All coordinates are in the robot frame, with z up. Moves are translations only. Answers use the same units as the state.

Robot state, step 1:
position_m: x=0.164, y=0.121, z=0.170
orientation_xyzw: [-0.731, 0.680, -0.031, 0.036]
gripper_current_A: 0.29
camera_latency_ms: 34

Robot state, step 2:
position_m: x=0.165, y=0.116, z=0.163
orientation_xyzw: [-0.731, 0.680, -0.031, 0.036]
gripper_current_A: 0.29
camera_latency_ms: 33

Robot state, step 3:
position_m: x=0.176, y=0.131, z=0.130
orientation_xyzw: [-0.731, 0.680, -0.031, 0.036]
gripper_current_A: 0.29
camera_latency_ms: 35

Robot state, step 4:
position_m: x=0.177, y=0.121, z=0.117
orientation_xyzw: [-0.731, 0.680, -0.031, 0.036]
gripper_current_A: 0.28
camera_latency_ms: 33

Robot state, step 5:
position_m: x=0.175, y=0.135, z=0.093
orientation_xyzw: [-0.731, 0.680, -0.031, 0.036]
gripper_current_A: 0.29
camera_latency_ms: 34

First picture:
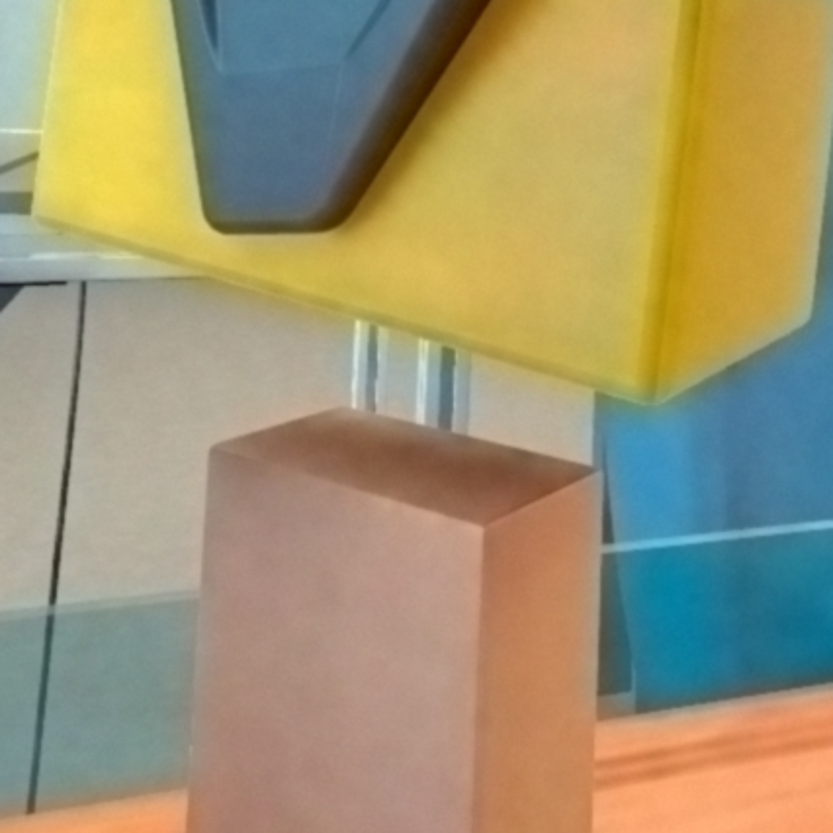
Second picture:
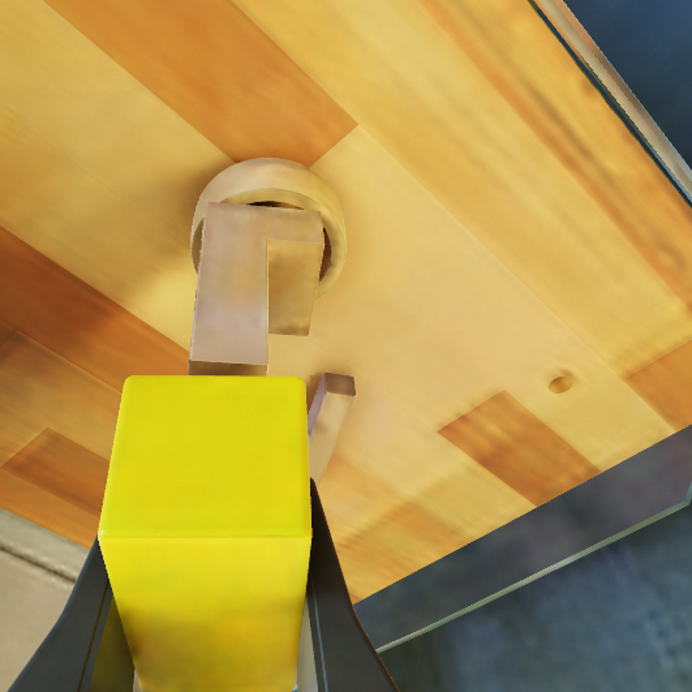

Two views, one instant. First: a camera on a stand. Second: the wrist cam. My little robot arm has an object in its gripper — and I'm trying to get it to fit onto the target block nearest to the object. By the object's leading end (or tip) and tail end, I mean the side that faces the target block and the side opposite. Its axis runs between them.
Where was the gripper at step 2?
x=0.165, y=0.116, z=0.163
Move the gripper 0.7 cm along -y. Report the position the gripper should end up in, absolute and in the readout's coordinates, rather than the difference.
x=0.175, y=0.128, z=0.093
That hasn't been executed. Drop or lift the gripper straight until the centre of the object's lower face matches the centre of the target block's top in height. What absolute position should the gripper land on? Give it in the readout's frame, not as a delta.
x=0.175, y=0.135, z=0.079
